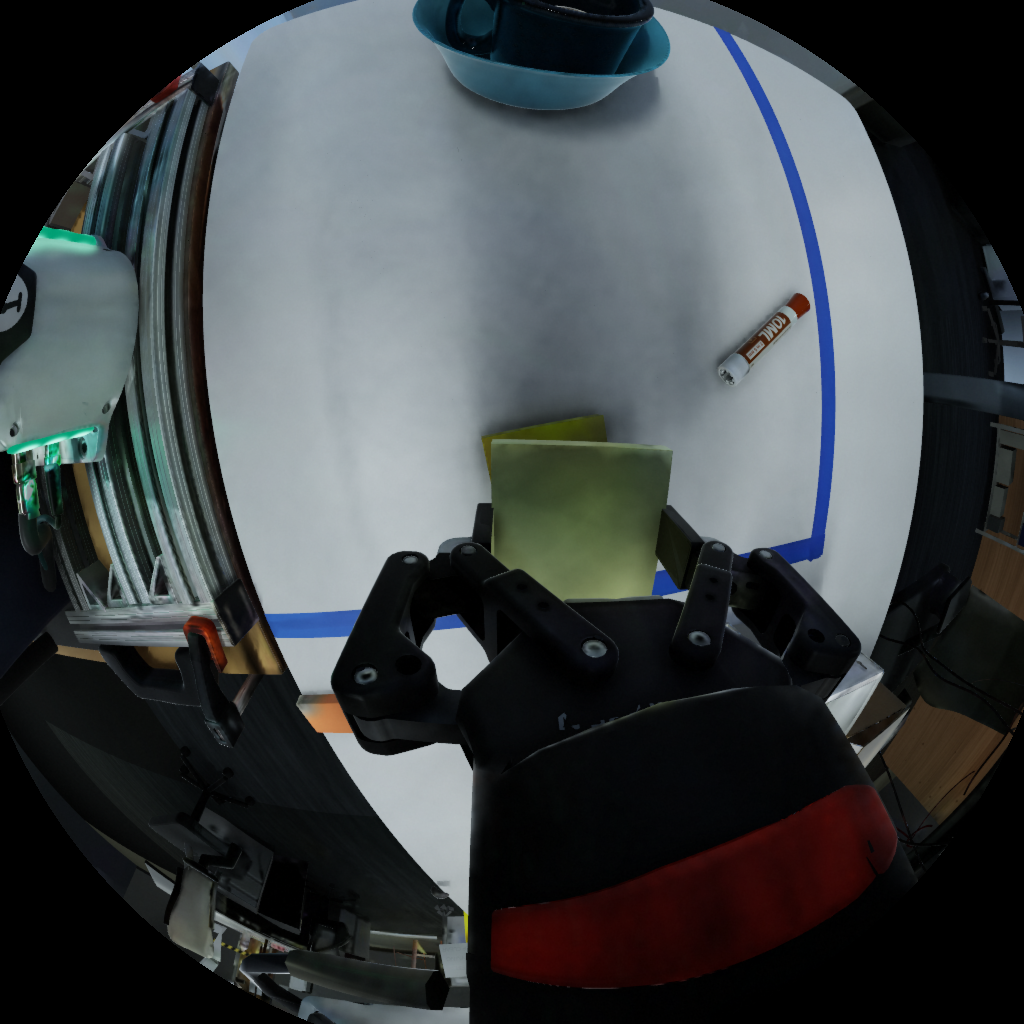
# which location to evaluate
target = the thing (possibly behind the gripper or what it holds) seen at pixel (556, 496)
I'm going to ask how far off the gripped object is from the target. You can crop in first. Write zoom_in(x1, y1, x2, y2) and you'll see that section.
zoom_in(410, 300, 720, 610)
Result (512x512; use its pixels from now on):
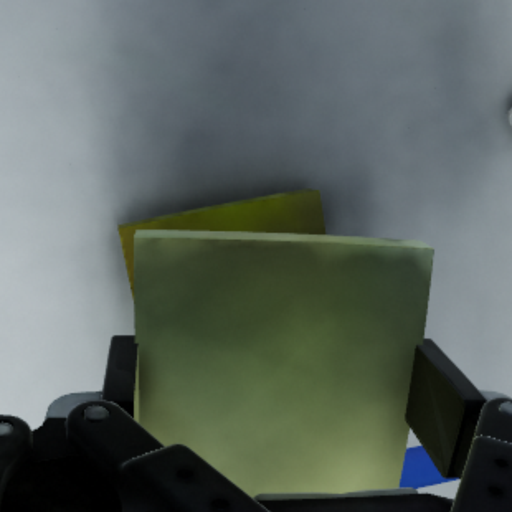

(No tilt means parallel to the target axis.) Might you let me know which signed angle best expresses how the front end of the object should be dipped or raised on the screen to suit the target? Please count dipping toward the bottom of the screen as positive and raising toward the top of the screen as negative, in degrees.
+3°

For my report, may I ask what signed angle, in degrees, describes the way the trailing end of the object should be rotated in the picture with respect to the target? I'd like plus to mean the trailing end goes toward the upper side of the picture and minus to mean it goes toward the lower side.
+3°

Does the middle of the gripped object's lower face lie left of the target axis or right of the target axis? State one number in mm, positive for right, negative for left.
-4.8

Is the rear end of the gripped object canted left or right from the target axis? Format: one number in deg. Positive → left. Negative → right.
5

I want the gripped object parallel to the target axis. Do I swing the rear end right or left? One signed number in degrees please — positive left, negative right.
-5

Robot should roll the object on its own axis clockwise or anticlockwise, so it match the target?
anticlockwise

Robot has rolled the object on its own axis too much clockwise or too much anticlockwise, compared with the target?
clockwise

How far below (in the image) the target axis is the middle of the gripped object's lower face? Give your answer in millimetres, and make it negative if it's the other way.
-4.2

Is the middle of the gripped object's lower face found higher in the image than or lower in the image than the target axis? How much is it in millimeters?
higher, 4.2 mm

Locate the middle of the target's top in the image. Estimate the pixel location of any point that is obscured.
(241, 325)

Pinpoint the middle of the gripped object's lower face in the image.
(276, 370)

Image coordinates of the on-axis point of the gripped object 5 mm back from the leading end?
(280, 377)

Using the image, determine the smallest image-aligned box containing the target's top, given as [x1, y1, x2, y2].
[116, 188, 347, 453]

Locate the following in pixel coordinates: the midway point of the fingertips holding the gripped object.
(273, 356)

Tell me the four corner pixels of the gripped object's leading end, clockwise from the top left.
(136, 229), (423, 240), (386, 485), (136, 488)

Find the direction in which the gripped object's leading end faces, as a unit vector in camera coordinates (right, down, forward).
[-0.01, -0.34, 0.94]

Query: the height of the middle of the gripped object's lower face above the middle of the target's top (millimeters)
67.0 mm
